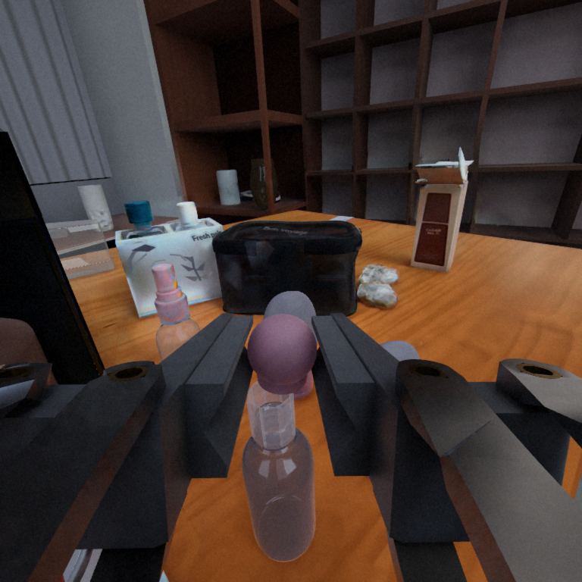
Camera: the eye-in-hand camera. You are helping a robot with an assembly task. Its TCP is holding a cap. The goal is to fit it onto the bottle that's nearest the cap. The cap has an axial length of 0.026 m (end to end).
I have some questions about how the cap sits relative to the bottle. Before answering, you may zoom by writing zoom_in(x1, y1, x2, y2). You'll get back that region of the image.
zoom_in(210, 300, 360, 450)
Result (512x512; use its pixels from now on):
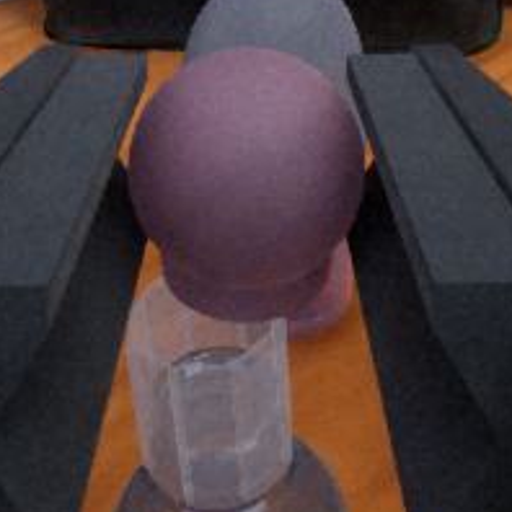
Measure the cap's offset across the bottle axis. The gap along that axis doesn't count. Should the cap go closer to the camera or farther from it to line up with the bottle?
Closer
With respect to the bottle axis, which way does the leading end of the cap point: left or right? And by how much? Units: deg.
left, 4°
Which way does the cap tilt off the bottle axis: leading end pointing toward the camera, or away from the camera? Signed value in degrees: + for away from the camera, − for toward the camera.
0
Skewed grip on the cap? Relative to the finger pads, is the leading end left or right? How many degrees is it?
0°
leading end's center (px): (247, 261)
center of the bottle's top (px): (205, 312)
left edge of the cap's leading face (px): (161, 267)
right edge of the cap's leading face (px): (331, 255)
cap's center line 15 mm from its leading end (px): (247, 150)
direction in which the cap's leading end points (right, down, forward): [-0.01, 0.91, 0.41]
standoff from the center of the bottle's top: 5 mm
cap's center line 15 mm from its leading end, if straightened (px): (237, 151)
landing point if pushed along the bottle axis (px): (249, 291)
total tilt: 4°
